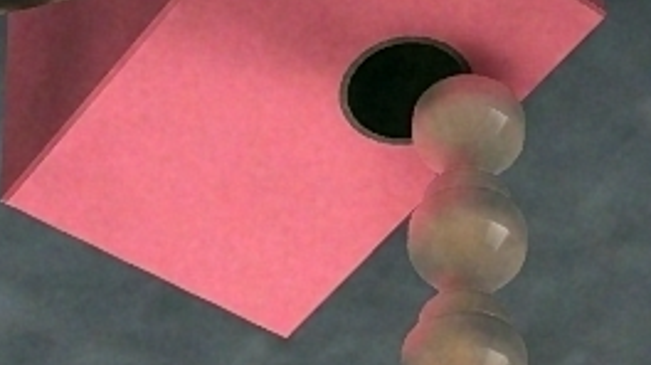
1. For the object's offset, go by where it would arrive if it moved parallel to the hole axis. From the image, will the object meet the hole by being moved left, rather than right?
Yes
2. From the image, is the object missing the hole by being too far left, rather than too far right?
No
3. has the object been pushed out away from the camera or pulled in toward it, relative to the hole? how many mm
pushed out away from the camera, 1 mm
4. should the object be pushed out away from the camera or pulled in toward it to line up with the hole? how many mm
pulled in toward the camera, 1 mm
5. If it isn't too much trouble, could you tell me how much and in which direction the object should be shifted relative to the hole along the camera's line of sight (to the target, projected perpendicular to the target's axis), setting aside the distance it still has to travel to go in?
1 mm toward the camera
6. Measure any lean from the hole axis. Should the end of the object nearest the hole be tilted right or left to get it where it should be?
left
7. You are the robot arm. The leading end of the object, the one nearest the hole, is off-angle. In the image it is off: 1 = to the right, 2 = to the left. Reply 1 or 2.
1
